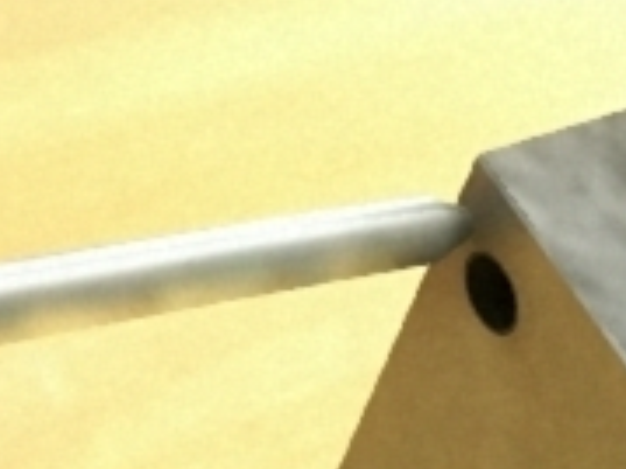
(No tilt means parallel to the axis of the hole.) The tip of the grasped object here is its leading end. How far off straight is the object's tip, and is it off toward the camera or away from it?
4°, away from the camera
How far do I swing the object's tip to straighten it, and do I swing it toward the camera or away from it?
4°, toward the camera
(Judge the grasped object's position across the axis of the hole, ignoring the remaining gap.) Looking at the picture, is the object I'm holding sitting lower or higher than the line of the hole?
higher
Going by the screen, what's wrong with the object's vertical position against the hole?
It's high
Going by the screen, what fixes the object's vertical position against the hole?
Bring it lower
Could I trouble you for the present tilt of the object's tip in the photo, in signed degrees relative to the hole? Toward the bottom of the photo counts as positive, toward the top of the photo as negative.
+8°
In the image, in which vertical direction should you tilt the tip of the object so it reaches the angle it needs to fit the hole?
Up
